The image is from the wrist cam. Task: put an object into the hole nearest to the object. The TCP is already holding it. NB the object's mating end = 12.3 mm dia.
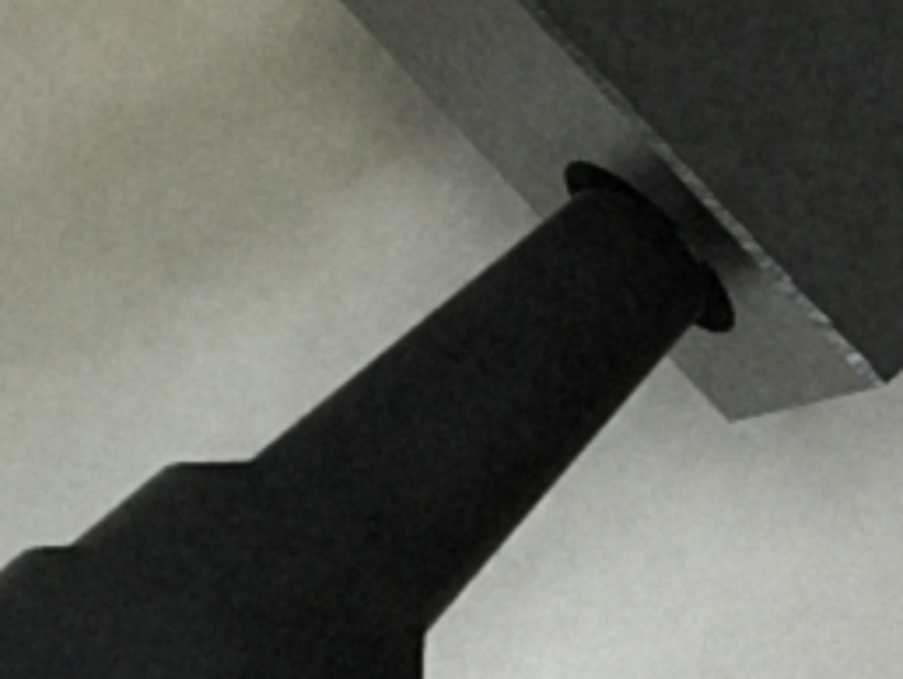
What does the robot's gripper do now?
Tilt the object's tail end 12° away from the camera, pivoting on its leading end. Shift the object 1.9 mm away from the camera. Then push it straight in.
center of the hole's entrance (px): [648, 247]
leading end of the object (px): [636, 256]
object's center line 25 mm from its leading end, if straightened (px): [319, 553]
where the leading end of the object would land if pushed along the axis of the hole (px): [654, 239]
